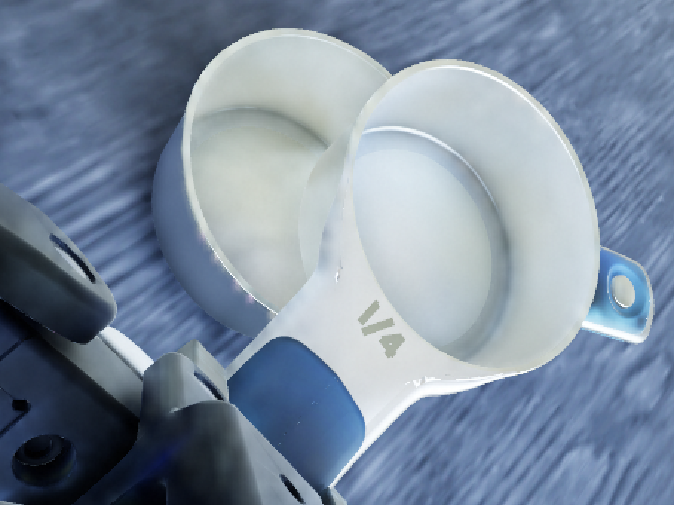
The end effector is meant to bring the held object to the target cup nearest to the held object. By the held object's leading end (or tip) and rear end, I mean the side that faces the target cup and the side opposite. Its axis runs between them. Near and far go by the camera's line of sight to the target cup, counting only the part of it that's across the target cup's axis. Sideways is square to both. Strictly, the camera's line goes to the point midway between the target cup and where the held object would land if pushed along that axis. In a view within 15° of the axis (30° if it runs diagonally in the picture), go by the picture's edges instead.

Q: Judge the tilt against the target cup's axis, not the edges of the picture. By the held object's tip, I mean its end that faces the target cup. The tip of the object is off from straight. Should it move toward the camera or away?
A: toward

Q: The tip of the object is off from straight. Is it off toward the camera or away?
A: away

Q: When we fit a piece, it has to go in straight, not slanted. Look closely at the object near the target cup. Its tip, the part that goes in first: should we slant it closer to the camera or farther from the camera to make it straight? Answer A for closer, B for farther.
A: A

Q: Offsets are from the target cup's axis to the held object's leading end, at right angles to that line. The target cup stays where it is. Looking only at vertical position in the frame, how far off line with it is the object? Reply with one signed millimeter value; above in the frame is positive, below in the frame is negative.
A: -20.2 mm

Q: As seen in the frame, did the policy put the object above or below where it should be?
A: Below

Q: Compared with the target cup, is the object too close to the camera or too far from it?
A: Too far

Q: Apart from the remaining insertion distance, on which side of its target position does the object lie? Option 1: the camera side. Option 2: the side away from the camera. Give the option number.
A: 2

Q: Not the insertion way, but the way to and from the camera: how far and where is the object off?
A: 7.7 mm too far from the camera
